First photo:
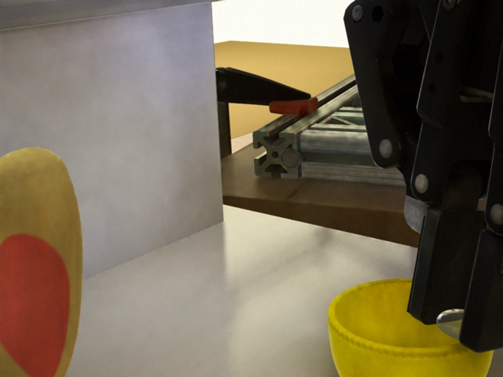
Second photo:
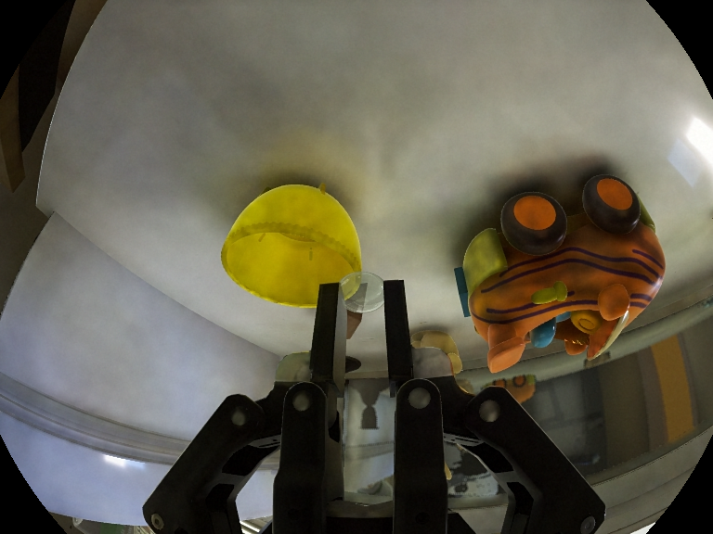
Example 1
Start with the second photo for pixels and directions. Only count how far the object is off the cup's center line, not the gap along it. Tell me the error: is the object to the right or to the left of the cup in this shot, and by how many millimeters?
To the right, 29.0 millimeters
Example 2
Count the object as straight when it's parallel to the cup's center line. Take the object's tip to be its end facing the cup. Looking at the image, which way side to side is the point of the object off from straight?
Right
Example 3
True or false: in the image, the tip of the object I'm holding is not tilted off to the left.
True
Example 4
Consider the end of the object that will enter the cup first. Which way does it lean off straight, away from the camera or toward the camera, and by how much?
Away from the camera, 16°
